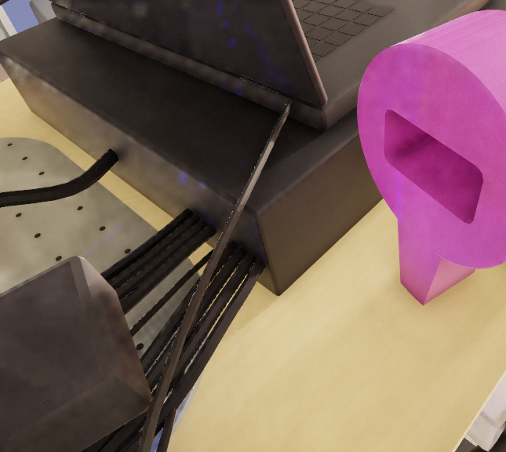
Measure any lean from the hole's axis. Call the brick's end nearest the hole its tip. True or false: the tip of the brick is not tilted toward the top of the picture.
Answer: False

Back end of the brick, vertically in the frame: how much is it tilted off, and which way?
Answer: 2°, down

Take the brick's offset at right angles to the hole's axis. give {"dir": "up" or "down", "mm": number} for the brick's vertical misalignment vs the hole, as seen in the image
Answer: {"dir": "up", "mm": 2.2}

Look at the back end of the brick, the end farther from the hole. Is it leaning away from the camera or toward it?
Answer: Away

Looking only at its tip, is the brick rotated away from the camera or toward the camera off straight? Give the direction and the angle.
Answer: Toward the camera, 5°

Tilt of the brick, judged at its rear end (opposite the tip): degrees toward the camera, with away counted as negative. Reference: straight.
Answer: -5°
